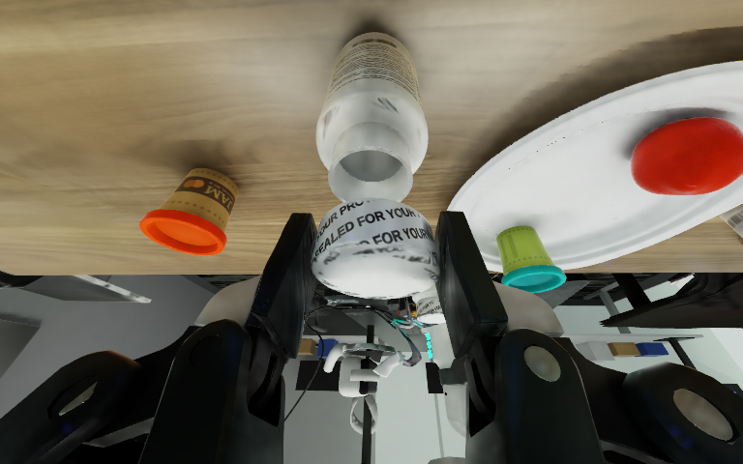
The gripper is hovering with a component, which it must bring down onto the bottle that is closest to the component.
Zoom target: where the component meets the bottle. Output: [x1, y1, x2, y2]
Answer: [240, 40, 490, 290]
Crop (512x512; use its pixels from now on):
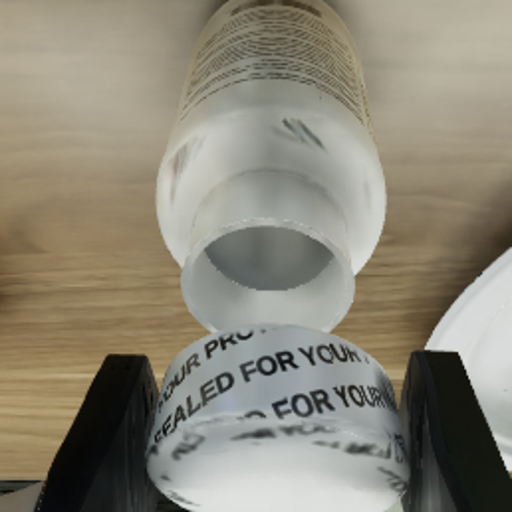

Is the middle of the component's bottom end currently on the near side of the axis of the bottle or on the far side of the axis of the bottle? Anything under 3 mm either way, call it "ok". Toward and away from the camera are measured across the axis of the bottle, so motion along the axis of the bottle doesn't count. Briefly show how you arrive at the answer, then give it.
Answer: Leading end at [277, 397], bottle at [267, 294]
Gap along the axis ≈ 17.4 mm
Pushed straight on, it lands at [278, 321]
Its miss has a component of 27.1 px to the far side
Scale that way ≈ 3.89 px/mm
Offset = 27.1 / 3.89 = 7.0 mm
Answer: far side
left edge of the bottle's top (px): [180, 292]
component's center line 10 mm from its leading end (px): [276, 449]
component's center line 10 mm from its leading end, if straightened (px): [277, 449]
